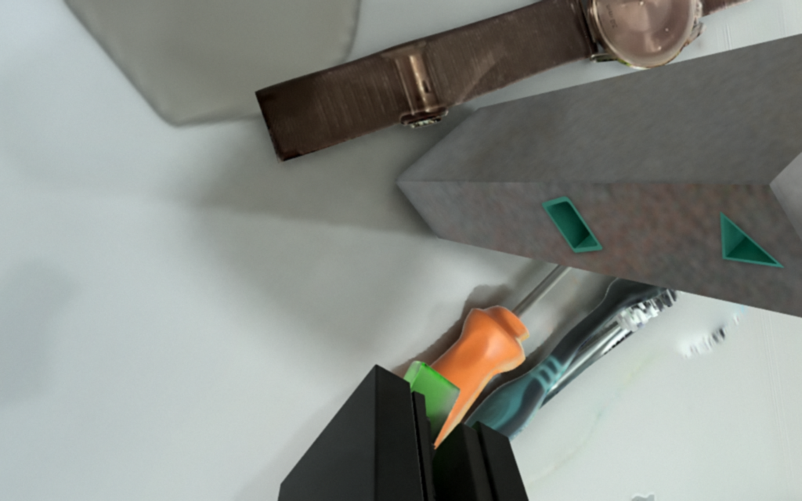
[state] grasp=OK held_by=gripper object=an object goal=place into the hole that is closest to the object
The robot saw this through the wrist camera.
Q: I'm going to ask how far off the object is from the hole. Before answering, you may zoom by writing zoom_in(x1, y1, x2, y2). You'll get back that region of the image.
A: zoom_in(380, 160, 690, 470)
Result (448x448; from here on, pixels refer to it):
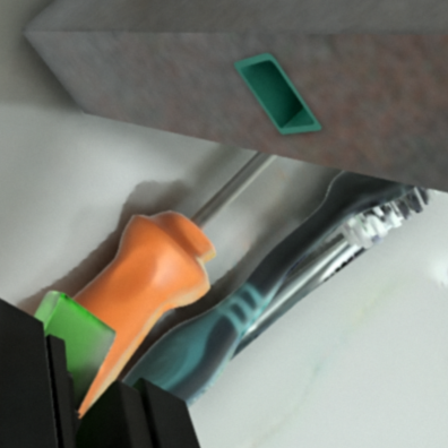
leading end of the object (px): (83, 307)
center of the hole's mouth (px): (276, 96)
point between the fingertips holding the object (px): (19, 442)
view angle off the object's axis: 82 degrees
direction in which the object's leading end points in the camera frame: [0.48, -0.84, 0.26]
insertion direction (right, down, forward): [0.74, -0.65, 0.18]
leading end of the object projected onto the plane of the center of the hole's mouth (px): (291, 113)

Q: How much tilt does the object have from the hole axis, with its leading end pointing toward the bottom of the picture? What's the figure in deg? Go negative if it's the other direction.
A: -19

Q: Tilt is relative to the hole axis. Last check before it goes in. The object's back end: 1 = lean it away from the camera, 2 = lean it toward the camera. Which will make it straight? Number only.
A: 1

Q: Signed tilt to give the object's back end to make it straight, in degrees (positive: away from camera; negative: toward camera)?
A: +2°
